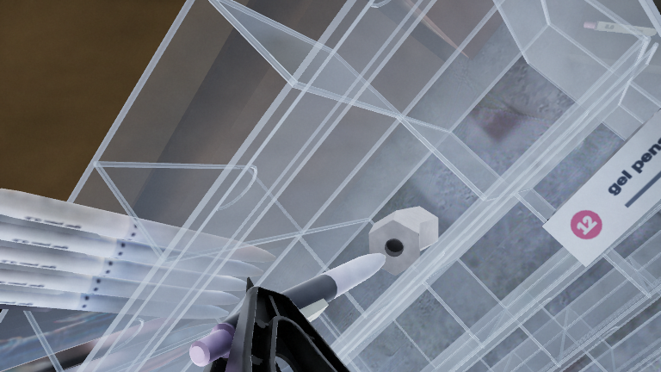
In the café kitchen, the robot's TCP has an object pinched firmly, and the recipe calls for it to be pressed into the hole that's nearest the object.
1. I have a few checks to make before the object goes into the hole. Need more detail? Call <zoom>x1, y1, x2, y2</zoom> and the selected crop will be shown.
<zoom>330, 220, 430, 320</zoom>
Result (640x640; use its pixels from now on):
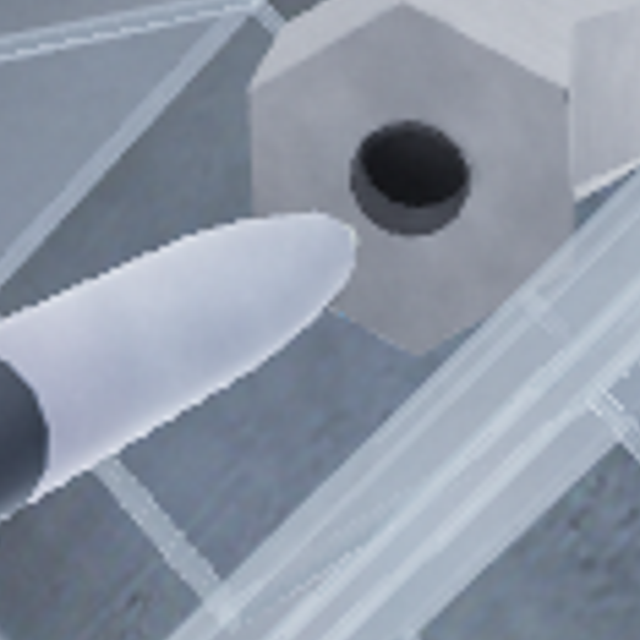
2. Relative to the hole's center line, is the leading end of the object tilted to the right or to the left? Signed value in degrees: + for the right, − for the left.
13
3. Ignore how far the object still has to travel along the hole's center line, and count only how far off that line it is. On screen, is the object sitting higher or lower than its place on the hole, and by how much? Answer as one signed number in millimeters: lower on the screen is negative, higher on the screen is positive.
-2.2 mm
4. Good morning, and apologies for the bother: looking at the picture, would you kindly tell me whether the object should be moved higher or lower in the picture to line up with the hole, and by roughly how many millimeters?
Higher, by 2.2 mm
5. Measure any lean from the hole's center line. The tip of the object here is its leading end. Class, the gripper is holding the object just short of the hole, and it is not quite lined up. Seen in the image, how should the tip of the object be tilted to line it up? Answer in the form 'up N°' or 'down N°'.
up 4°
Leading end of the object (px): (341, 239)
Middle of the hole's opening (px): (409, 179)
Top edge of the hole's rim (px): (410, 120)
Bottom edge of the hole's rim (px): (408, 237)
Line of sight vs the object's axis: 20 degrees
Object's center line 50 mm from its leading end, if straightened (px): (279, 429)
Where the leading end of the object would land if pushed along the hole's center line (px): (353, 201)
